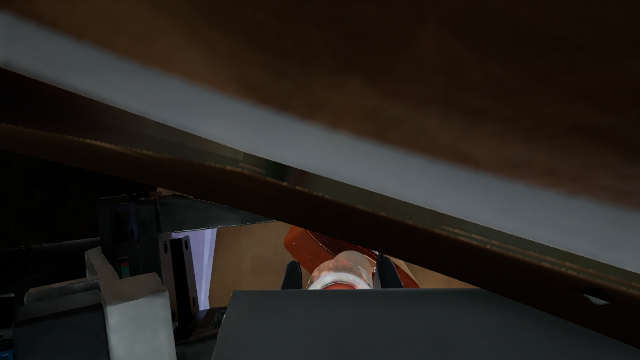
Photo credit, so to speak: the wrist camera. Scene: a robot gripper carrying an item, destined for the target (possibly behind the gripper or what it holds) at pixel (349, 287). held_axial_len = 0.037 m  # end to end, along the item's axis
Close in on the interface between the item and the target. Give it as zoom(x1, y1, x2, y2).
zoom(280, 200, 410, 330)
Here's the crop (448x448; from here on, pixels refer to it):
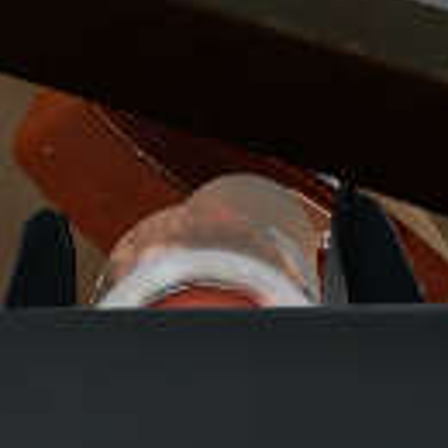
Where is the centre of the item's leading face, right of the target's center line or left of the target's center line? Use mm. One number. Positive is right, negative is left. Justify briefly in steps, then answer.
Leading end at (200, 309), target at (238, 302)
Gap along the axis ≈ 2.6 mm
Pushed straight on, it lands at (201, 303)
Its miss has a component of 37.2 px left
Scale that way ≈ 9.07 px/mm
Offset = 37.2 / 9.07 = 4.1 mm
Answer: -4.1
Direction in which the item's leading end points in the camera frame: [0.03, 0.09, 1.00]
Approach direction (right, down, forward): [0.08, 0.02, 1.00]
